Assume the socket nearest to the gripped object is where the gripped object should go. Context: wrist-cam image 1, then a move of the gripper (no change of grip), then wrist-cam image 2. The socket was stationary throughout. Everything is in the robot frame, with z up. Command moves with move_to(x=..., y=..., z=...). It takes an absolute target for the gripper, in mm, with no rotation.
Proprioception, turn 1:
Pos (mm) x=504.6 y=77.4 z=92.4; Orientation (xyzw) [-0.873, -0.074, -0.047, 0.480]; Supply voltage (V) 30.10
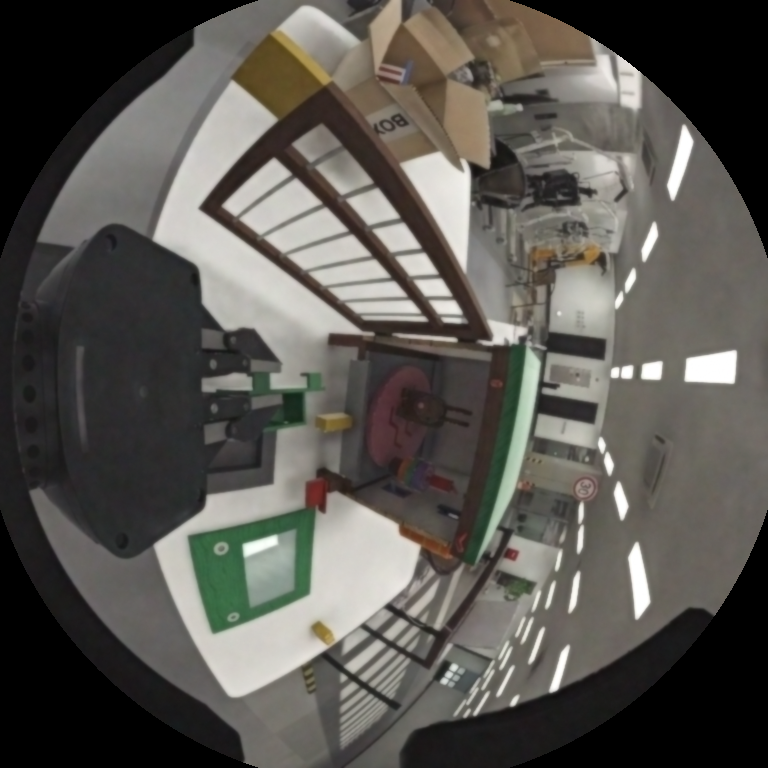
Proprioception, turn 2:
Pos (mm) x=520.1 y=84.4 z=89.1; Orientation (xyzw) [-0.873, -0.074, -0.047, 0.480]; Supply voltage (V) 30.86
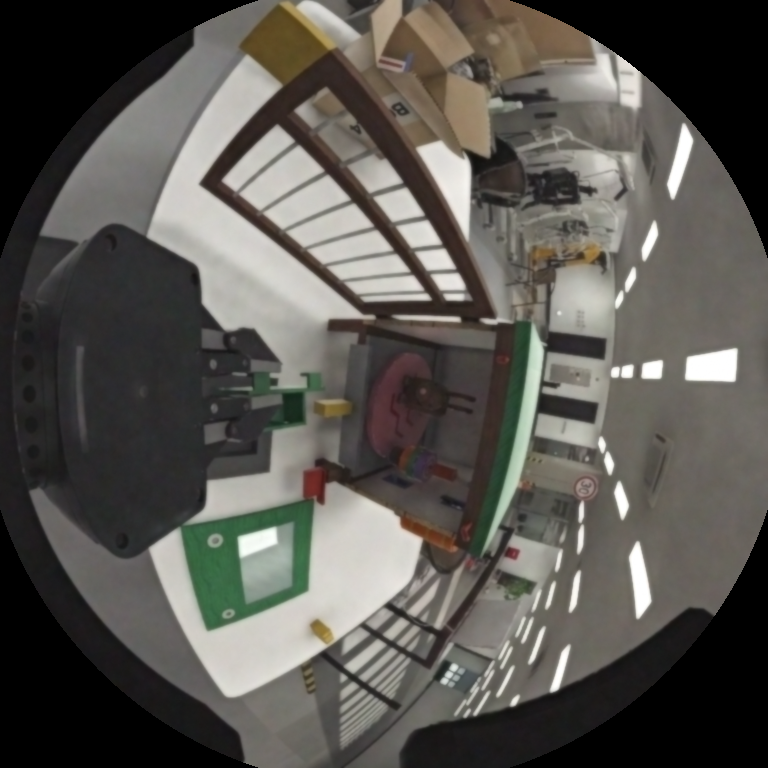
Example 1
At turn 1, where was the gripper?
x=504.6 y=77.4 z=92.4
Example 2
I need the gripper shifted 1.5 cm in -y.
move_to(x=520.1, y=69.4, z=89.1)
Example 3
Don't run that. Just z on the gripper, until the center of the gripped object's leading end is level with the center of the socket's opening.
move_to(x=520.1, y=84.4, z=77.4)
